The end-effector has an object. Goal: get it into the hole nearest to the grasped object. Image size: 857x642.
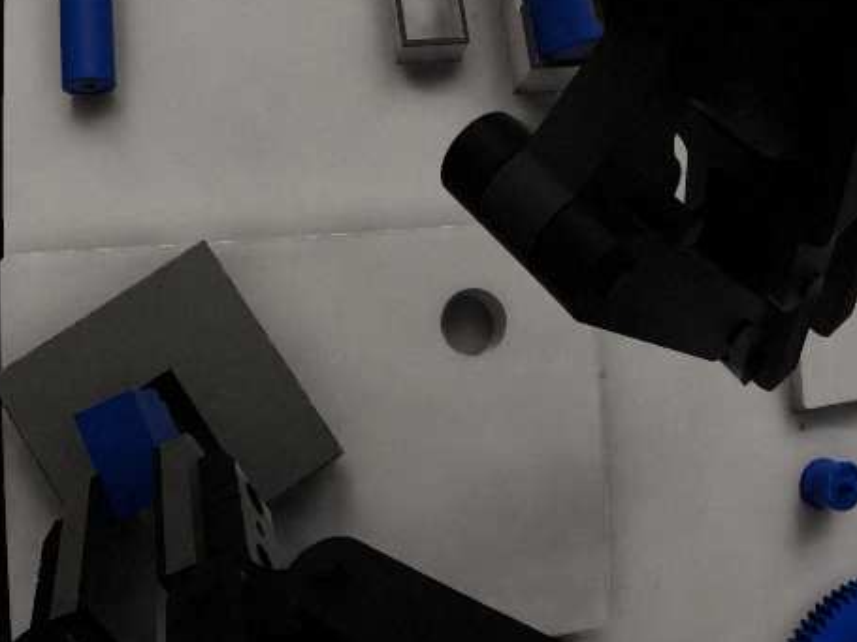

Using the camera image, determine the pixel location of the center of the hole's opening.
(169, 436)

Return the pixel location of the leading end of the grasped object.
(163, 446)

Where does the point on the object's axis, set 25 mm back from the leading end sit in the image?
(125, 454)

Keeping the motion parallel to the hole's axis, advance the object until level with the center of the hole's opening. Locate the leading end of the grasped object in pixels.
(170, 443)

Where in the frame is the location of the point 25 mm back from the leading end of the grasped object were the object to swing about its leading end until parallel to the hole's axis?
(146, 452)

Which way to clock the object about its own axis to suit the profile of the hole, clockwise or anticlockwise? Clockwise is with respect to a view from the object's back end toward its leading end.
anticlockwise

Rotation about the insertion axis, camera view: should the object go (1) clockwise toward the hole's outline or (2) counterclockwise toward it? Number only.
2

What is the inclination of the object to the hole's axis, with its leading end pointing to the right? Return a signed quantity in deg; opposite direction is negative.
9

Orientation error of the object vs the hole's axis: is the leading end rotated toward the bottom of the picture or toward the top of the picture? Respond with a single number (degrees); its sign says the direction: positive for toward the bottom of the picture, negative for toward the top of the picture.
-1

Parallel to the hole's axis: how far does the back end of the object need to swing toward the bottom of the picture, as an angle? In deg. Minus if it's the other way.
-1

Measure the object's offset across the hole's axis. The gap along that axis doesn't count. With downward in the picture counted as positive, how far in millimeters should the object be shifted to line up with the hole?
-2 mm

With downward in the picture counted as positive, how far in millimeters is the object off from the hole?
+2 mm

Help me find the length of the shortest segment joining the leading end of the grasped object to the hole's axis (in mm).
2 mm
